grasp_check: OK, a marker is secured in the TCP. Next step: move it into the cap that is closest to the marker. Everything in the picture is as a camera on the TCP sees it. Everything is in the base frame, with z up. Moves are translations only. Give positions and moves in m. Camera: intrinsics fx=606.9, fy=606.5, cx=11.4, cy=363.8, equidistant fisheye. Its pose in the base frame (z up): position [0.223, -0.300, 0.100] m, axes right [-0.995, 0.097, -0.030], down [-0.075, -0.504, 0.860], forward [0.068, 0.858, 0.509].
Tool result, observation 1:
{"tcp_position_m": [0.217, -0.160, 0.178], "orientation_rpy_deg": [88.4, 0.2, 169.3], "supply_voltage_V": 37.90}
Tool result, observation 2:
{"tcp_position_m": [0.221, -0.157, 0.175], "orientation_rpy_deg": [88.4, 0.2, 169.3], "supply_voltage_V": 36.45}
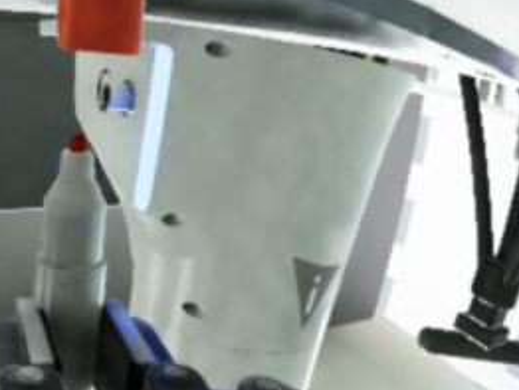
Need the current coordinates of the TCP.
[0.221, -0.157, 0.175]
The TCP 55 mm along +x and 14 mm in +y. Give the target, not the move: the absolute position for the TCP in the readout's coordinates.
[0.276, -0.143, 0.175]
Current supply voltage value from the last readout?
36.45 V
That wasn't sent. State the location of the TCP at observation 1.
[0.217, -0.160, 0.178]
